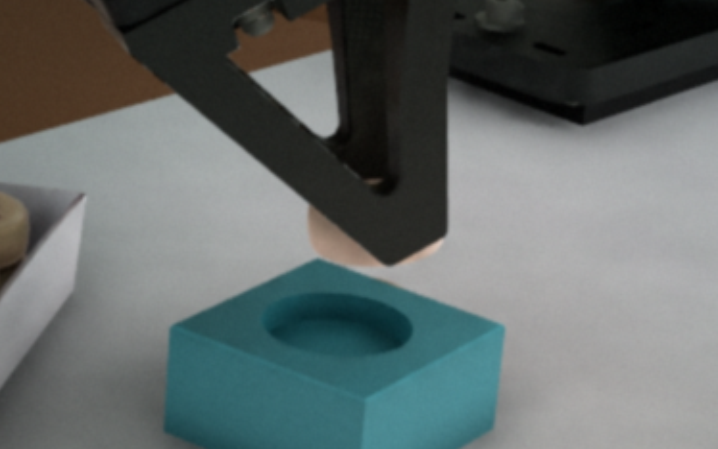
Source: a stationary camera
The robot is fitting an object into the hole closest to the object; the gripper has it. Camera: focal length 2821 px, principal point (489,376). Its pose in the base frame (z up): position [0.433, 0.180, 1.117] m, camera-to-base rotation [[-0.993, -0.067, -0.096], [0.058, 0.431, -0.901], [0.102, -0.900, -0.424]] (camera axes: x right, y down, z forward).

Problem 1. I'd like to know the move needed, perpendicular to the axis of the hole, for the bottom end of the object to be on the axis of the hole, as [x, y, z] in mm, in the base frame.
[6.4, 1.5, 0.0]
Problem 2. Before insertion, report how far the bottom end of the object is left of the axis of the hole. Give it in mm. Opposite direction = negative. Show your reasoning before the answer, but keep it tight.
Leading end at (376,246), hole at (337,323)
Gap along the axis ≈ 16.5 mm
Pushed straight in, it lands at (369,322)
Its miss has a component of 32.1 px right
Scale that way ≈ 5.06 px/mm
Offset = 32.1 / 5.06 = 6.3 mm
=> -6.3
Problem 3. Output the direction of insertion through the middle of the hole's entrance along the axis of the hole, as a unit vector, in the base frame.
[0.00, 0.00, -1.00]
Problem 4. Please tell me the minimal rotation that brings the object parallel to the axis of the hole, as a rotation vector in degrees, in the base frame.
[-3, -6, 0]
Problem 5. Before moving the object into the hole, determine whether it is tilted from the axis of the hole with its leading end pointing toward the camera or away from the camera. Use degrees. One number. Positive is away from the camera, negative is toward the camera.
-2
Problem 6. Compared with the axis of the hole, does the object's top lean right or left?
Left
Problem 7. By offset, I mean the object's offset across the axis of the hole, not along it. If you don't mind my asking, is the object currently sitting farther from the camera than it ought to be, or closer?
farther
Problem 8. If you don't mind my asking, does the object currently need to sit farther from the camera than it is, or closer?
closer
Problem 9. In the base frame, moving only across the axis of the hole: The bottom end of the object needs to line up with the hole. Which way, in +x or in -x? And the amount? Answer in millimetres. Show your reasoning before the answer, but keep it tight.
Move right ≈ -6.4 mm, along [-1.00, 0.05, 0.00]
Move away from the camera ≈ -1.9 mm, along [-0.05, -1.00, 0.00]
x: -6.4 × -1.0 + -1.9 × -0.05 = 6.5 mm
=> +x, 6.5 mm
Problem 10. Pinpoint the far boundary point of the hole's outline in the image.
(340,293)
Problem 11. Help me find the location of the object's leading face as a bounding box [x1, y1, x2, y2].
[310, 223, 443, 269]
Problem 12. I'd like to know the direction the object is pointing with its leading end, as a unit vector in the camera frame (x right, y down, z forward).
[0.01, 0.92, 0.39]
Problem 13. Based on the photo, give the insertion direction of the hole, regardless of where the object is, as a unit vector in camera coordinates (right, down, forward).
[-0.10, 0.90, 0.42]
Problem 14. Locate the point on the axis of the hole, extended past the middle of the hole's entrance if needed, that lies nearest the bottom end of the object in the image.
(343,247)
